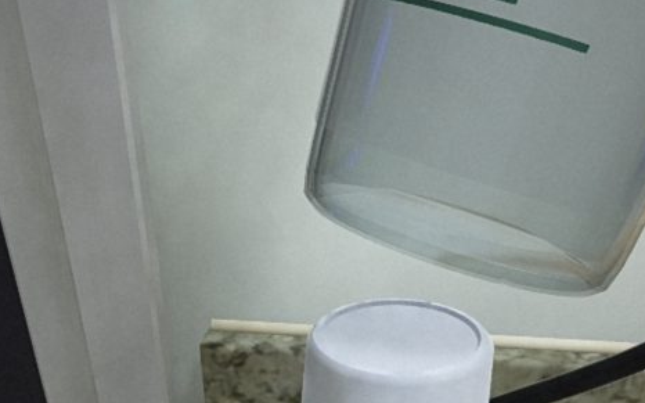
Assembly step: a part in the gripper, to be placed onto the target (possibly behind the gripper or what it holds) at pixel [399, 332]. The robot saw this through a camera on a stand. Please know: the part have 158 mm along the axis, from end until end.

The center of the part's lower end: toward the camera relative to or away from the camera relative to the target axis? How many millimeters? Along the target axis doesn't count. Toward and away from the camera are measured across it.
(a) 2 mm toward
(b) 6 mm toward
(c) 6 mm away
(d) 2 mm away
c

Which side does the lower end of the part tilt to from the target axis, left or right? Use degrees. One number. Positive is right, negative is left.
-14

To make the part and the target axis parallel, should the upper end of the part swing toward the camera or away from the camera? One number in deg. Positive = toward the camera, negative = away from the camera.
10

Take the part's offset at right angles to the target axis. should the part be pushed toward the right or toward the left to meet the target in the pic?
toward the left

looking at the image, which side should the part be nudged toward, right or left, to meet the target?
left
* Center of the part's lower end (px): (452, 242)
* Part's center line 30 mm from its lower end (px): (524, 40)
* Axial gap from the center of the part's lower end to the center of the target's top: 14 mm
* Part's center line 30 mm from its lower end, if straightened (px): (479, 35)
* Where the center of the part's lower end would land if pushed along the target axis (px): (442, 321)
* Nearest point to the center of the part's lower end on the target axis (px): (407, 253)
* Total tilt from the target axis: 17°
